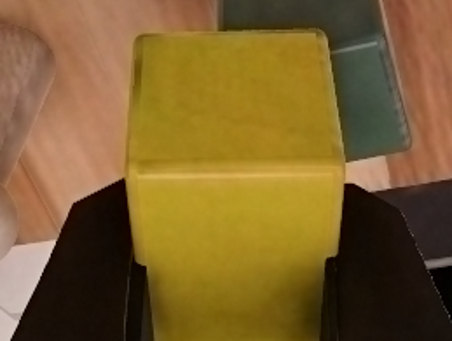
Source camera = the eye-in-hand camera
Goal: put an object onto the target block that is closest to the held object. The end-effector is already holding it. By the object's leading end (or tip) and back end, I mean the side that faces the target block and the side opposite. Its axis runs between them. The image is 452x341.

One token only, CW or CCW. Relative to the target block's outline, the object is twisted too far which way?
CW
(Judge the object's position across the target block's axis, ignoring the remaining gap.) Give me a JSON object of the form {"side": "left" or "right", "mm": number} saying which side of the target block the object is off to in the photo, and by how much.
{"side": "left", "mm": 15.2}
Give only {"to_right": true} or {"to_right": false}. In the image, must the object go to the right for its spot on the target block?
{"to_right": true}
